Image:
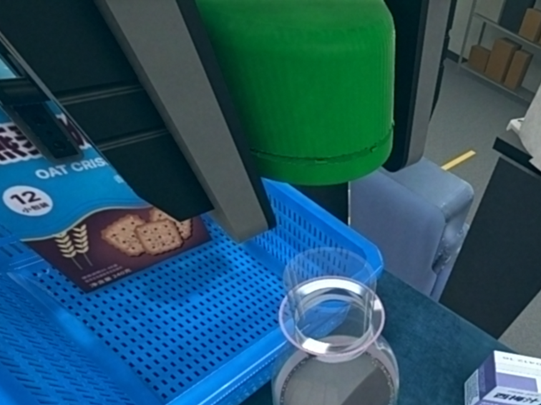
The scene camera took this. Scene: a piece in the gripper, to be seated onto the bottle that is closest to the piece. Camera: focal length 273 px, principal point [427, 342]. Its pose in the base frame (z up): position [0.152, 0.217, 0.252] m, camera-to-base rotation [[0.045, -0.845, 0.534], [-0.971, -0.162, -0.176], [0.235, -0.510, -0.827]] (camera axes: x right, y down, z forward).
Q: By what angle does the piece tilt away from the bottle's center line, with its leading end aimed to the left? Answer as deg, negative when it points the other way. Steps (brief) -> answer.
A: Leading end at [307, 132]
10 mm back along its center line: [293, 57]
If it were straight, that would be at [299, 56]
The difference has a component of 6.4 px to the left
At about 7.45 px/mm, that's 6.4 / 7.45 = 0.9 mm
Its top leans asin(0.9 / 10) = 5° that way, so its leading end points to the right
So: -5
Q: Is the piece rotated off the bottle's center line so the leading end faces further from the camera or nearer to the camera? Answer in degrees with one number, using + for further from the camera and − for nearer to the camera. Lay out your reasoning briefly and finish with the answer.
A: If it were straight, the piece would be seen about 66° from end-on
It's seen about 63° from end-on
Its top leans 66 - 63 = 3° nearer to the camera, so its leading end points further from the camera
So: +3
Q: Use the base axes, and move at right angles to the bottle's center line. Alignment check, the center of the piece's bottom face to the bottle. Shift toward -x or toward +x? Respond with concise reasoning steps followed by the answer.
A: Move to the right ≈ 2.2 mm, along [0.29, -0.96, 0.00]
Move further from the camera ≈ -3.4 mm, along [0.96, 0.29, 0.00]
x: 2.2 × 0.29 + -3.4 × 0.96 = -2.6 mm
So: -x
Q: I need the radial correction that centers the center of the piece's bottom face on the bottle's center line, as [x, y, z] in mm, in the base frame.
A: [-2.6, -3.1, 0.0]
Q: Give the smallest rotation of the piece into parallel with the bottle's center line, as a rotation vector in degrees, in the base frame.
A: [4, 4, 0]
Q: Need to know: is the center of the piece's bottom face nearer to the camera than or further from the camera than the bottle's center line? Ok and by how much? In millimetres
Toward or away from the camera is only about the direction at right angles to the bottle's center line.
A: 3.4 mm further
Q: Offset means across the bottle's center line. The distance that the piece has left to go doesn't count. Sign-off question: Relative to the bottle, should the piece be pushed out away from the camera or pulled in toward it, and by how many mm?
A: In toward the camera, 3.4 mm
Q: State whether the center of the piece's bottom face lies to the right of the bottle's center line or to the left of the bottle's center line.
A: left
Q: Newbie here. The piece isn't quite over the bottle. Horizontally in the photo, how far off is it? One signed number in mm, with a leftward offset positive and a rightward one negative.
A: +2.2 mm
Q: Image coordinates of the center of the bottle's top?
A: [331, 277]
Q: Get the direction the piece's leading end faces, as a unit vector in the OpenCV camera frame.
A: [-0.17, 0.45, 0.88]
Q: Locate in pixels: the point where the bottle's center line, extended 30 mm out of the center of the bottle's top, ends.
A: [323, 166]
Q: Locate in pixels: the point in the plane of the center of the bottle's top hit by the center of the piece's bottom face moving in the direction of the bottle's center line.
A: [322, 268]
